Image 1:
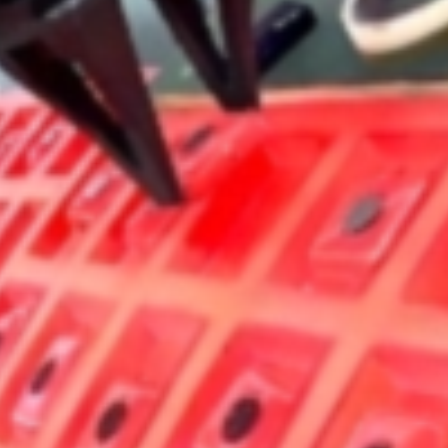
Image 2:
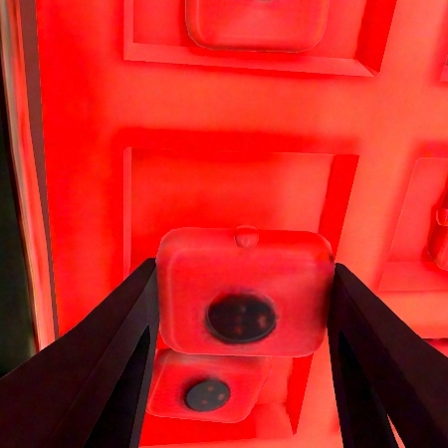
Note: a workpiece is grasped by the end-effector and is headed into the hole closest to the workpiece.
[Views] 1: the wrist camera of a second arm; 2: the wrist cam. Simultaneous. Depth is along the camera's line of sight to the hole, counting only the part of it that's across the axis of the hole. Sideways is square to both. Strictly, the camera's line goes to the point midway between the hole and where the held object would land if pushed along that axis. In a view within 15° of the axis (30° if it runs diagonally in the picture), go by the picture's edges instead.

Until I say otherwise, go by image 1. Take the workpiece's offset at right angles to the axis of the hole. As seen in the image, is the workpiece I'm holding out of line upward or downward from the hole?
downward
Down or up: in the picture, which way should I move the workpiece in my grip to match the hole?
up
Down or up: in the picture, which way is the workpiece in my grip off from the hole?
down
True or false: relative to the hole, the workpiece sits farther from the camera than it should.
True
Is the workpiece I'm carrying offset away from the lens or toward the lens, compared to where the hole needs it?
It's offset away from the lens.
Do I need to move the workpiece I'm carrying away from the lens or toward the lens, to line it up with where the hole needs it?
I need to move it toward the lens.
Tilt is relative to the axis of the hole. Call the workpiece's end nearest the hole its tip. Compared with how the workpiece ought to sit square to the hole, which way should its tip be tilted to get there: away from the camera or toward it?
Away from the camera
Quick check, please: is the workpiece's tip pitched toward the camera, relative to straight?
Yes
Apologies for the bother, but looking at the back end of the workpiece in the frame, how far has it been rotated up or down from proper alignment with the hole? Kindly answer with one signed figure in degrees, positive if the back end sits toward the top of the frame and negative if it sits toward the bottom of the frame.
+8°
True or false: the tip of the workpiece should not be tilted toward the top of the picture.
False
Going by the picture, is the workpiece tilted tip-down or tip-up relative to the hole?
tip-down
